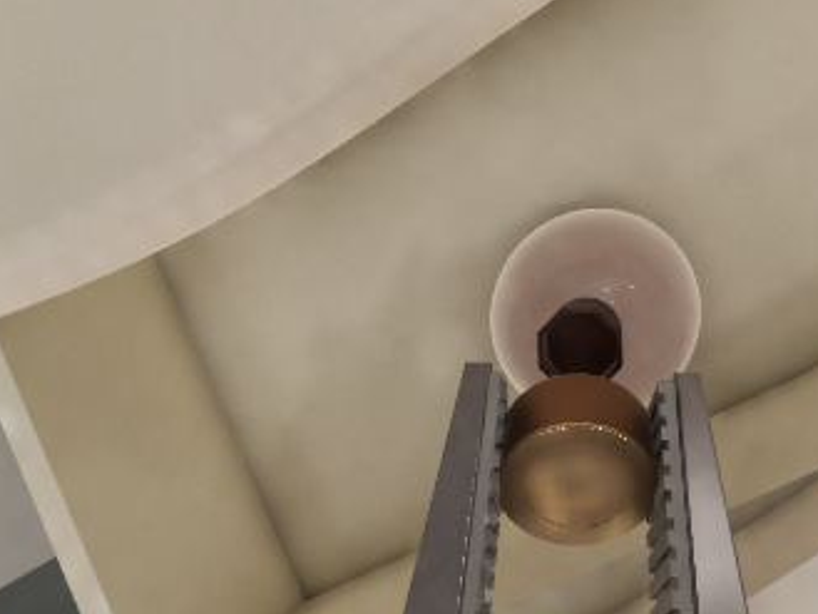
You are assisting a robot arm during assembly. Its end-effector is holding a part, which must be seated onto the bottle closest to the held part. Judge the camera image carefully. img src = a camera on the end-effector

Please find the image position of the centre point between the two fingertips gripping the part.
(579, 408)
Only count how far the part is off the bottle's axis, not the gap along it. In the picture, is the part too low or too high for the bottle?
It's too low in the picture.
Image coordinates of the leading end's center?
(577, 432)
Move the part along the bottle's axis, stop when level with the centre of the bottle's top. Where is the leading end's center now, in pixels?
(589, 383)
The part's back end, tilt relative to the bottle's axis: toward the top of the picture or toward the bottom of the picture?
Down
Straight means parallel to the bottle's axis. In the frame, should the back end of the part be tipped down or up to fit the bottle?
up
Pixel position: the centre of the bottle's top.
(579, 349)
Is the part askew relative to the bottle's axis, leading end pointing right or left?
Left
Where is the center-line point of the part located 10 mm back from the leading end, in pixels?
(577, 470)
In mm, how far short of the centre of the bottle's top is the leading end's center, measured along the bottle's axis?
Unclear when looking along the axis: probably 28 to 46 mm. A side view would settle it.
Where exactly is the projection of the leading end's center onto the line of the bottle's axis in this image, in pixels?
(563, 387)
